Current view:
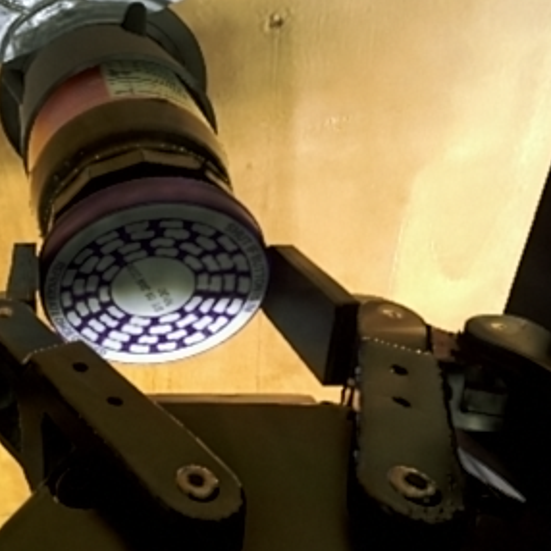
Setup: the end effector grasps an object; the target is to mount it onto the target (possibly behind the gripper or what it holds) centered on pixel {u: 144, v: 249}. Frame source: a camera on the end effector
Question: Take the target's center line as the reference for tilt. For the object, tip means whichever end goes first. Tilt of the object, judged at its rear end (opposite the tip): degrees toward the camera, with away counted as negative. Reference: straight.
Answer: -5°
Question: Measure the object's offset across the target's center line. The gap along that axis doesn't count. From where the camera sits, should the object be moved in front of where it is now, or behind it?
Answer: in front
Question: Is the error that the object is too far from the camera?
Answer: Yes
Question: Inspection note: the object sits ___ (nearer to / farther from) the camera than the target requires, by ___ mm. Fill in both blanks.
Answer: Farther from, 3.3 mm
